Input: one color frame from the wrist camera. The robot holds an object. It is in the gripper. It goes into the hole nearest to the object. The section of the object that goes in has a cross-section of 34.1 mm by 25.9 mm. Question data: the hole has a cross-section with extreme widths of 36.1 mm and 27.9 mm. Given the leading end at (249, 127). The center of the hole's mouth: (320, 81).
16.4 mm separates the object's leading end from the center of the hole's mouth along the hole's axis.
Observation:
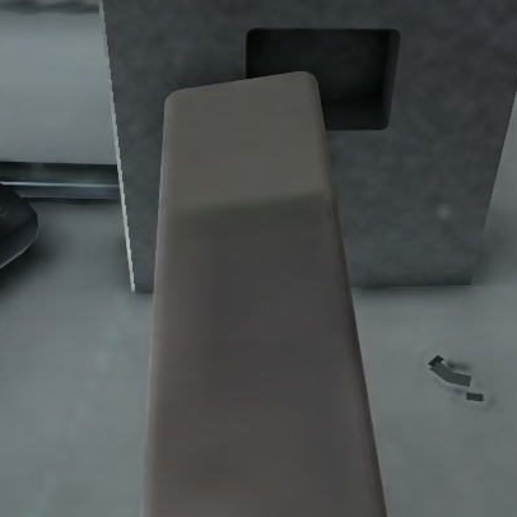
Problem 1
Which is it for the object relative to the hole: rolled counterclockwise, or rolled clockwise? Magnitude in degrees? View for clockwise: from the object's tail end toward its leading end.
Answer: counterclockwise, 10°
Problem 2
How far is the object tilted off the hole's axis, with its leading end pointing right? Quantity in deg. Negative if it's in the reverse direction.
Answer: 1
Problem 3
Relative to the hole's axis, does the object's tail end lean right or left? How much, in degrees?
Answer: left, 1°
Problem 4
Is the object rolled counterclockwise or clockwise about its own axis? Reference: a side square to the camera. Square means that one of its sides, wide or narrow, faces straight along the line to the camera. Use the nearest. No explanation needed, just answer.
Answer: counterclockwise
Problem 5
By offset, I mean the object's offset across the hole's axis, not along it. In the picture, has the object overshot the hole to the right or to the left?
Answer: It has overshot to the left.
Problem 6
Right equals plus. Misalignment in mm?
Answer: -17.9 mm
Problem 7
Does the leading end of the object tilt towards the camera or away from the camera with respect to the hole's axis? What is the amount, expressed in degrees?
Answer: away, 2°
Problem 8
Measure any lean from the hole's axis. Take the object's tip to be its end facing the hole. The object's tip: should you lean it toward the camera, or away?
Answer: toward
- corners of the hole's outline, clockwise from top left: (246, 28), (401, 28), (388, 130), (245, 130)
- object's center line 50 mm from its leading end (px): (253, 267)
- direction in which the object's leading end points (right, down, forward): [-0.06, -0.70, 0.71]
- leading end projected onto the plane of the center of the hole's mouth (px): (246, 88)
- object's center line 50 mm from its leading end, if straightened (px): (258, 275)
